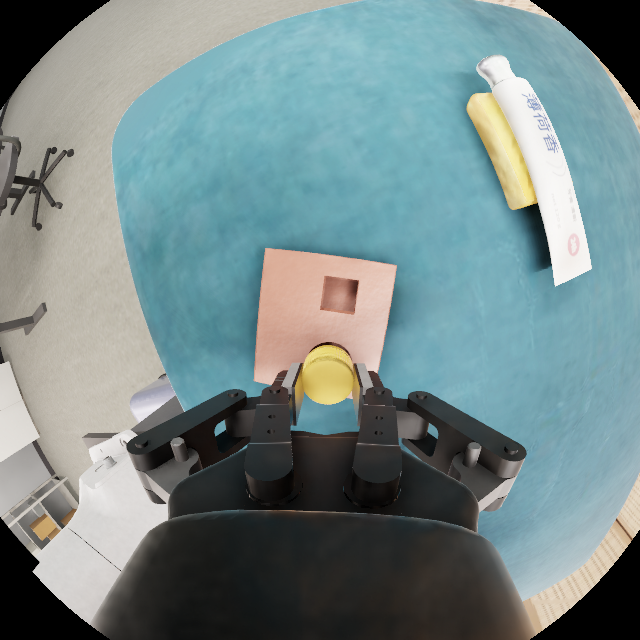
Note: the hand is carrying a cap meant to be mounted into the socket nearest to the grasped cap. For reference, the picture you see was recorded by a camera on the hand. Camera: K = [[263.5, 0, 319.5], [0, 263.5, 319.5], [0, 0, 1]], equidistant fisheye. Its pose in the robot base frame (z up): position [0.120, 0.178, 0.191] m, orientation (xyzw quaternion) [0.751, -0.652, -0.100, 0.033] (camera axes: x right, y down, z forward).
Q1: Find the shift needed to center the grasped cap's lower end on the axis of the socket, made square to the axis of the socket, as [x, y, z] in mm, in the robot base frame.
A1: [-2.6, 0.0, 0.0]
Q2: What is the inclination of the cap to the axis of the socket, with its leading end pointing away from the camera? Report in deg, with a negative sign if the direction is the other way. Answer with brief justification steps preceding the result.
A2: If it were straight, the cap would be seen about 21° from end-on
It's seen about 23° from end-on
Its rear end leans 23 - 21 = 2° farther from the camera, so its leading end points closer to the camera
So: -2
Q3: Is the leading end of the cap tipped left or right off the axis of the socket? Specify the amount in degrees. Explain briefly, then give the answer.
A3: Leading end at [328, 368]
20 mm back along its center line: [327, 382]
If it were straight, that would be at [325, 381]
The difference has a component of 2.7 px right
At about 1.81 px/mm, that's 2.7 / 1.81 = 1.5 mm
Its rear end leans asin(1.5 / 20) = 4° that way, so its leading end points left
So: 4° left
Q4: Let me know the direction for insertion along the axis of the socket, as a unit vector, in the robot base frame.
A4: [0.00, 0.00, -1.00]
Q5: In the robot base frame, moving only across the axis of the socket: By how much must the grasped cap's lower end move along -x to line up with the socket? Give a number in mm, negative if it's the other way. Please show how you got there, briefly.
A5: Move right ≈ 0.1 mm, along [-0.06, -1.00, 0.00]
Move farther from the camera ≈ 2.6 mm, along [-1.00, 0.06, 0.00]
x: 0.1 × -0.06 + 2.6 × -1.0 = -2.6 mm
So: 2.6
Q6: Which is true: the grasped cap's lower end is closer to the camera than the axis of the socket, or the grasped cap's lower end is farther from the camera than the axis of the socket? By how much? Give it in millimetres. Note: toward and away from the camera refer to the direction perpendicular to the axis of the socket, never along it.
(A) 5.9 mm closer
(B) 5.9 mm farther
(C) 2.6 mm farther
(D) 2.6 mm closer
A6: D
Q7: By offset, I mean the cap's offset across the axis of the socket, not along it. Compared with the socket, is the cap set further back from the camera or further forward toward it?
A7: Further forward
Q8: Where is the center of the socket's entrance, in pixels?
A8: [329, 364]
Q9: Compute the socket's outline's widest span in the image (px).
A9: 47
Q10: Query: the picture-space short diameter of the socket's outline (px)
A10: 43
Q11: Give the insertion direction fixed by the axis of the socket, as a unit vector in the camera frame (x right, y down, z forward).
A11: [0.11, -0.18, 0.98]
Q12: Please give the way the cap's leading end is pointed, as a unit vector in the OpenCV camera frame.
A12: [0.04, -0.21, 0.98]
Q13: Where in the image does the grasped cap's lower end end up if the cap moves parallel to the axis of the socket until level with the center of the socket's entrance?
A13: [329, 360]
